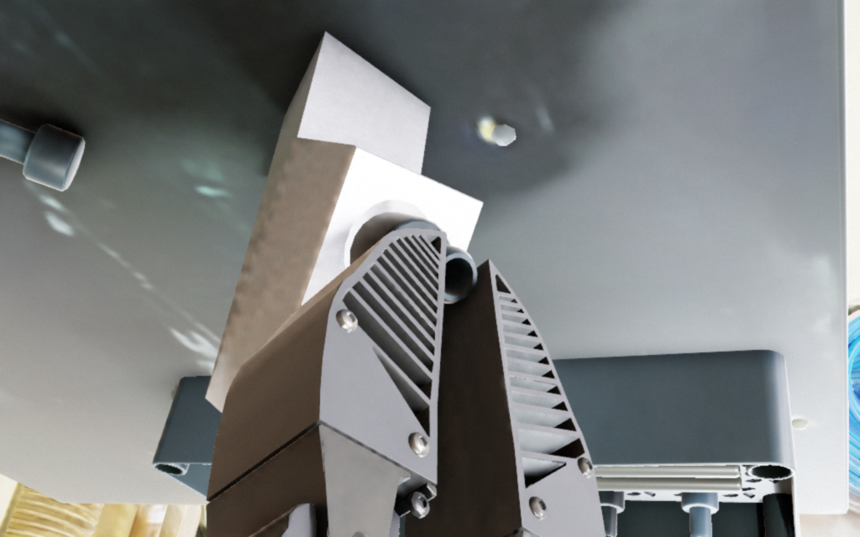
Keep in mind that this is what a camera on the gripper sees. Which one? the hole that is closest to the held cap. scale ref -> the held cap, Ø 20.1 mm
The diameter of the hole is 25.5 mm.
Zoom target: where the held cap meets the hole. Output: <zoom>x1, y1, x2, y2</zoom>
<zoom>280, 140, 530, 390</zoom>
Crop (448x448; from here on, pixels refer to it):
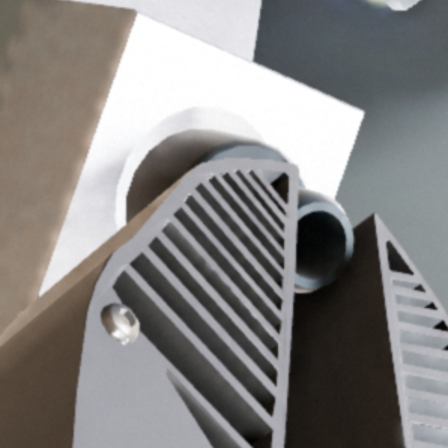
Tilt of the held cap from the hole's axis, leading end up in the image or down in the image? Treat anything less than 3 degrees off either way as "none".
none
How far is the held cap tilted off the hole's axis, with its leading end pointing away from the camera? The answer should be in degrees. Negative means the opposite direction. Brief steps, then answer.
Leading end at (193, 204)
30 mm back along its center line: (312, 244)
If it were straight, that would be at (329, 250)
The difference has a component of 17.7 px towards the camera
At about 6.87 px/mm, that's 17.7 / 6.87 = 2.6 mm
Its back end leans asin(2.6 / 30) = 5° that way, so its leading end points away from the camera
=> +5
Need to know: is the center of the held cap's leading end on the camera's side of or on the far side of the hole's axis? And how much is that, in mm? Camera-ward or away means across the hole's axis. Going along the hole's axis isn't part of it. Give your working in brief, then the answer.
Leading end at (193, 204), hole at (199, 200)
Gap along the axis ≈ 4.4 mm
Pushed straight in, it lands at (176, 198)
Its miss has a component of 22.8 px towards the camera
Scale that way ≈ 6.27 px/mm
Offset = 22.8 / 6.27 = 3.6 mm
=> camera's side, 3.6 mm
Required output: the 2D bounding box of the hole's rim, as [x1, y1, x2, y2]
[115, 106, 277, 293]
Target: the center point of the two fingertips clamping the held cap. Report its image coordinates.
(256, 258)
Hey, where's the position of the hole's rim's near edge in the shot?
(120, 174)
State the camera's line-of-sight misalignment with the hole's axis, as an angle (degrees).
33 degrees
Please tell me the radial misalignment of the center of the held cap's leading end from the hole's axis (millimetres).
3.7 mm
